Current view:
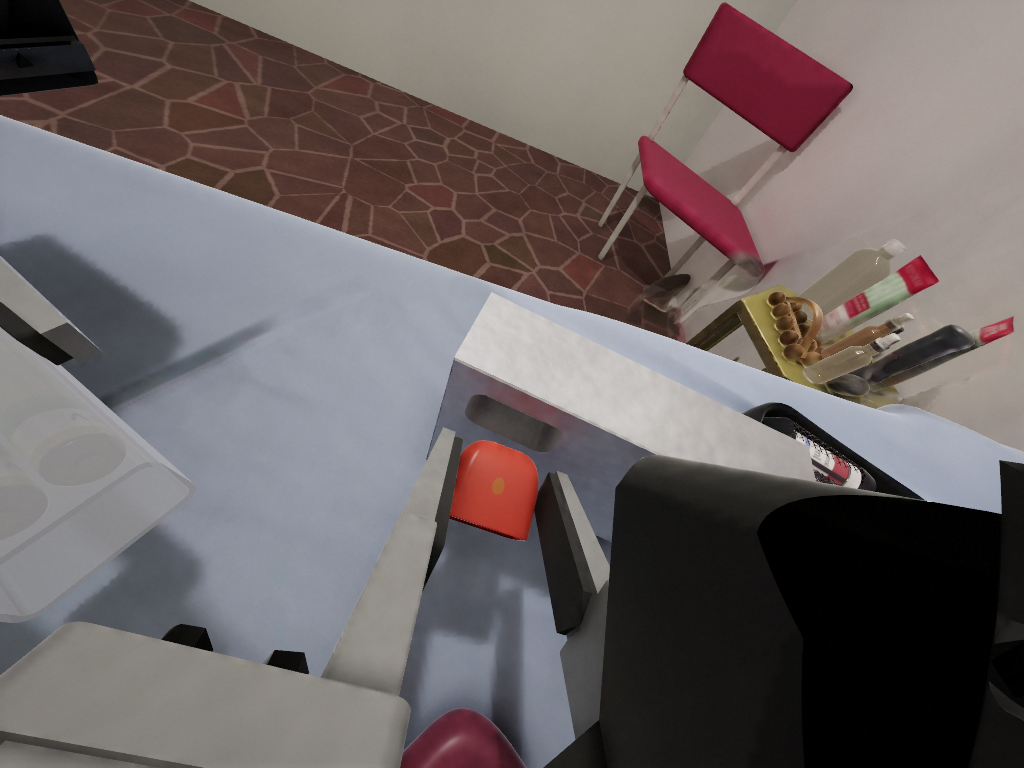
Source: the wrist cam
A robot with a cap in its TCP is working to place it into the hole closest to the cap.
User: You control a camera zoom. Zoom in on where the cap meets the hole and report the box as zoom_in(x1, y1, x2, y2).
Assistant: zoom_in(390, 310, 630, 550)
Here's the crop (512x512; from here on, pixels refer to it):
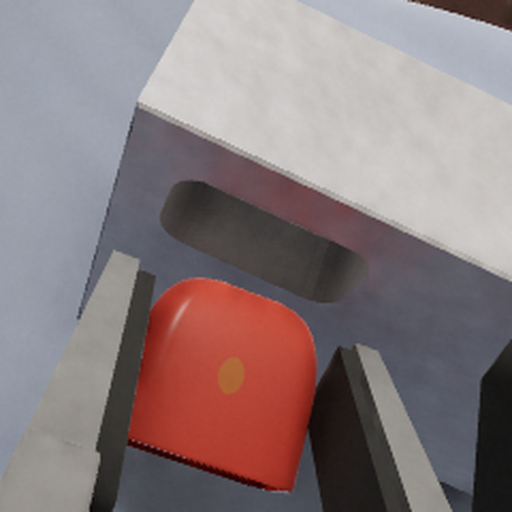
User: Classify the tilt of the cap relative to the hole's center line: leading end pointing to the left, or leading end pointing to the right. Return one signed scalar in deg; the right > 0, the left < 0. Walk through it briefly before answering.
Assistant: Leading end at (242, 296)
20 mm back along its center line: (204, 424)
If it were straight, that would be at (196, 417)
The difference has a component of 9.4 px to the right
At about 6.94 px/mm, that's 9.4 / 6.94 = 1.4 mm
Its rear end leans asin(1.4 / 20) = 4° that way, so its leading end points to the left
Answer: -4
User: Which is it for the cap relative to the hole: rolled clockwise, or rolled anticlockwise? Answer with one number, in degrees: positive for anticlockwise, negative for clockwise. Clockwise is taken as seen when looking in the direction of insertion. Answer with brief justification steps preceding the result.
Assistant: Across its leading end, its midline runs from (184, 274) to (299, 317)
Matched to the hole, that would run from (183, 275) to (300, 316)
So it's rolled about 2° clockwise
Answer: -2
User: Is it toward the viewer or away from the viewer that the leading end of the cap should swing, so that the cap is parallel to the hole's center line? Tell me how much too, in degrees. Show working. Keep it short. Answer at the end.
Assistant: Leading end at (242, 296)
20 mm back along its center line: (204, 424)
If it were straight, that would be at (196, 417)
The difference has a component of 5.6 px away from the viewer
At about 1.89 px/mm, that's 5.6 / 1.89 = 3.0 mm
Its rear end leans asin(3.0 / 20) = 9° that way, so its leading end points toward the viewer
Answer: 9 deg away
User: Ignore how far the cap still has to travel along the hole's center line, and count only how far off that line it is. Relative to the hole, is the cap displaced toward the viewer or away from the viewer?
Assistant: Away from the viewer
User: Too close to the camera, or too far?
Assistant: Too far.
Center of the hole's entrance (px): (260, 246)
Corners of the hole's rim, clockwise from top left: (178, 169), (382, 264), (330, 310), (153, 229)
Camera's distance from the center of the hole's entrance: 11.7 cm
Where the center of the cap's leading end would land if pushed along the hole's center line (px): (257, 258)
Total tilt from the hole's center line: 9 deg
